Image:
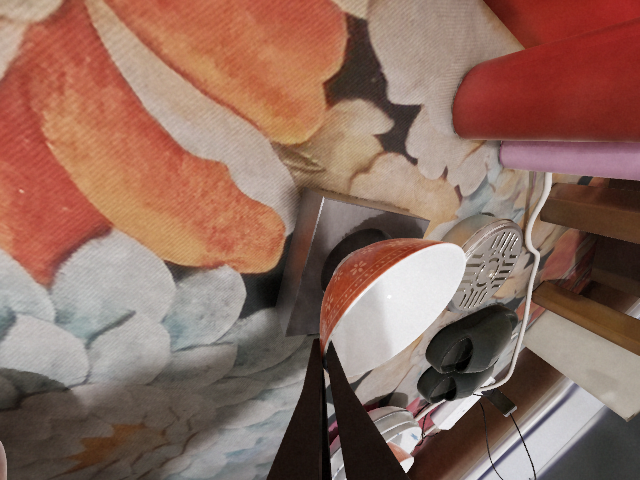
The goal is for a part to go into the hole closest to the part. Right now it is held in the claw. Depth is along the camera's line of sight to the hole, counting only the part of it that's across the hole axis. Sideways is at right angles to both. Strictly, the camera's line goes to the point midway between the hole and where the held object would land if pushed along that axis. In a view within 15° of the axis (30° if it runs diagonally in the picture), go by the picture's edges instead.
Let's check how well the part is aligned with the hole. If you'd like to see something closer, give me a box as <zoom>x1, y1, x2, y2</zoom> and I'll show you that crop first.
<zoom>260, 170, 450, 360</zoom>
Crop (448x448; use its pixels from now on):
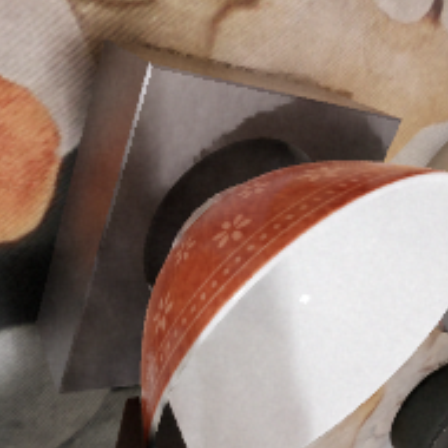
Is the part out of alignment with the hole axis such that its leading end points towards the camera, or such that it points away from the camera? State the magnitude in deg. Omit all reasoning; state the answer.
towards, 9°
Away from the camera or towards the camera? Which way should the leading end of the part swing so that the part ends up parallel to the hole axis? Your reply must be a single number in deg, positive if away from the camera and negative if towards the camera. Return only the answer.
+9
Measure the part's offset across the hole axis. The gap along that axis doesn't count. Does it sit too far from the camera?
No.
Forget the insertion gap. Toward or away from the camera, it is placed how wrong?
Too much toward the camera
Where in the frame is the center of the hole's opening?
(238,235)
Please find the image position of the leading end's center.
(226,238)
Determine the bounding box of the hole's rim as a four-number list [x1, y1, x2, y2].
[143, 138, 322, 319]
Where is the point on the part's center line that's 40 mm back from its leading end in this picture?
(309,326)
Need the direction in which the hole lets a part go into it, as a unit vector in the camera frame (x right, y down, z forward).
[-0.39, -0.39, 0.83]
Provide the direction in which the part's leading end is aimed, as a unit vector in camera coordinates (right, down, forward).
[-0.46, -0.51, 0.73]
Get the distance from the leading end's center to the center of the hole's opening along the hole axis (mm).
4.6 mm
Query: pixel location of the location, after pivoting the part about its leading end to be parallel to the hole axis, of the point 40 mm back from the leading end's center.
(304,314)
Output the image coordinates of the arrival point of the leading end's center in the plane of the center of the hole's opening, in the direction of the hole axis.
(219,232)
